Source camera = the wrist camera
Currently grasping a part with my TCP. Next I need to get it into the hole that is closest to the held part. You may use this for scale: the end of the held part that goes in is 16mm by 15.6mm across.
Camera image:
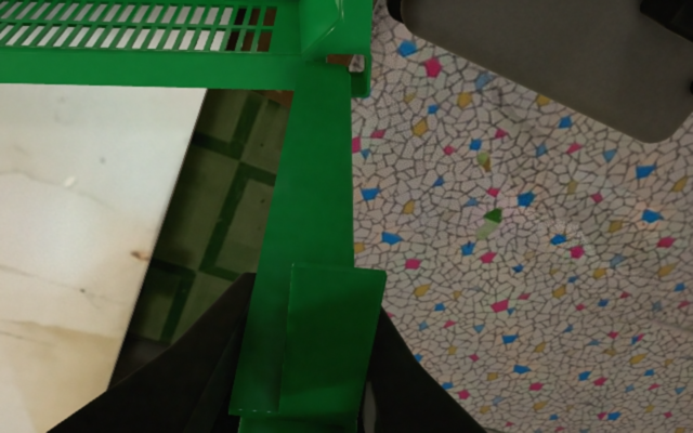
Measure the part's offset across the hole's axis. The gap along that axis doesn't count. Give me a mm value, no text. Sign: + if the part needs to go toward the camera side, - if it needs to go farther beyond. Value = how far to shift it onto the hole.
2
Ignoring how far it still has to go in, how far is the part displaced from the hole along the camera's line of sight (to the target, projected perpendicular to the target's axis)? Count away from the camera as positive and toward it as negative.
+2 mm
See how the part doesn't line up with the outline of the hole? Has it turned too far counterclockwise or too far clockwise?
clockwise
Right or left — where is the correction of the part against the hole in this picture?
Right
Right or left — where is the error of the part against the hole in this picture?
Left
